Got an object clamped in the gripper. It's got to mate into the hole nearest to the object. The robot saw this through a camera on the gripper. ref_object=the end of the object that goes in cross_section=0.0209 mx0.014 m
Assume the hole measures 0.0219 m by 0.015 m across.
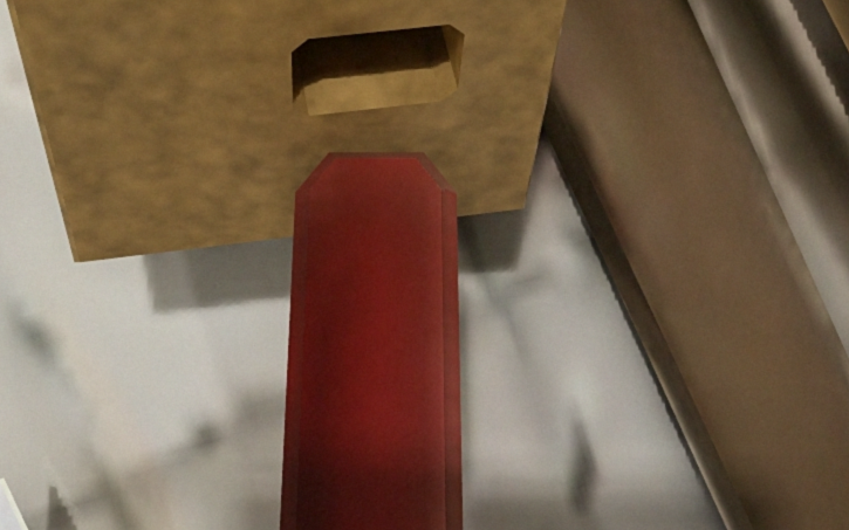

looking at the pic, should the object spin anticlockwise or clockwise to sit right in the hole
clockwise
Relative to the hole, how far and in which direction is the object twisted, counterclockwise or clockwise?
It's twisted 4° counterclockwise.
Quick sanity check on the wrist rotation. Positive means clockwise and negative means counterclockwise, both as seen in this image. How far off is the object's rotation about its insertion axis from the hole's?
-4°
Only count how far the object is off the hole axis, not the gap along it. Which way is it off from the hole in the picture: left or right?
Left
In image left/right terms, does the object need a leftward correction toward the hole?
No
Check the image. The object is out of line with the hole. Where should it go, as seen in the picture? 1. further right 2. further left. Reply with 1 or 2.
1
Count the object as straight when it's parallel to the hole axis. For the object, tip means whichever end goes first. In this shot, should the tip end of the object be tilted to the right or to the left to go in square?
It should be tilted to the left.
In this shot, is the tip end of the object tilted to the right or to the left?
It's tilted to the right.
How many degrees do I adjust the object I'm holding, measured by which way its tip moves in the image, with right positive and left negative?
-11°
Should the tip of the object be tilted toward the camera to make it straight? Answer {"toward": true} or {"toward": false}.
{"toward": false}
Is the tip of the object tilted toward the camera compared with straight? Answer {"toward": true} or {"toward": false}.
{"toward": true}
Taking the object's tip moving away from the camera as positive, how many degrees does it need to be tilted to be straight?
4°
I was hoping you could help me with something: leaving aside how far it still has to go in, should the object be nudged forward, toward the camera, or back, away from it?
forward
